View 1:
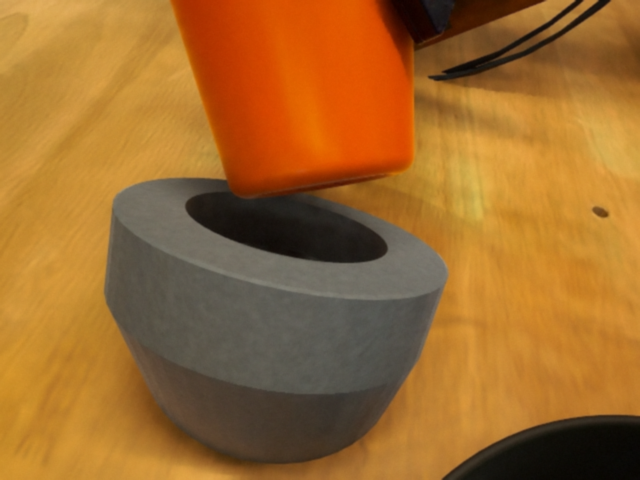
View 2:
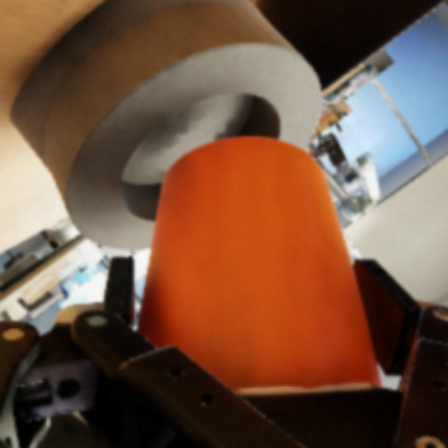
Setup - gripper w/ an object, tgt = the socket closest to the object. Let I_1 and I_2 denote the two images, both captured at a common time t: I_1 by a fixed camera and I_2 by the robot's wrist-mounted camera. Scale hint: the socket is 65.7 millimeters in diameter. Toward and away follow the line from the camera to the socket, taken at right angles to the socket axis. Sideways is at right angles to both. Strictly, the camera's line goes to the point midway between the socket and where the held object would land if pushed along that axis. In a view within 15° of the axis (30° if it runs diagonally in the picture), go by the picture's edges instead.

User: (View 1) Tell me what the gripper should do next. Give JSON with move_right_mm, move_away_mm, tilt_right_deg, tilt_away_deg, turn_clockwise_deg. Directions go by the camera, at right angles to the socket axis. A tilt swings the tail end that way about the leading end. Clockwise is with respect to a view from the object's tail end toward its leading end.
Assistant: {"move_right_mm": -7.9, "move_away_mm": 2.8, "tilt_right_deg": 23, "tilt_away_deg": -13, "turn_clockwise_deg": 0}
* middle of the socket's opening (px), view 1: (289, 221)
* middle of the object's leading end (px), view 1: (323, 186)
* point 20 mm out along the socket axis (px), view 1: (303, 161)
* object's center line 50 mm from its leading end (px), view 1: (297, 22)
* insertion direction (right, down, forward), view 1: [-0.23, 0.93, 0.29]
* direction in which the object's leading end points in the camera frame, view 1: [0.16, 0.98, 0.08]
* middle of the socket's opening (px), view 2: (204, 163)
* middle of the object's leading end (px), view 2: (243, 180)
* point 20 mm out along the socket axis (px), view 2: (230, 204)
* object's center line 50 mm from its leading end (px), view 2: (251, 318)
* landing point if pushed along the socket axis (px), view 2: (223, 151)
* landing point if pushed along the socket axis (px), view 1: (312, 229)
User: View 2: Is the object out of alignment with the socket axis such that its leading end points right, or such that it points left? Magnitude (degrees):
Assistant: right, 25.2°
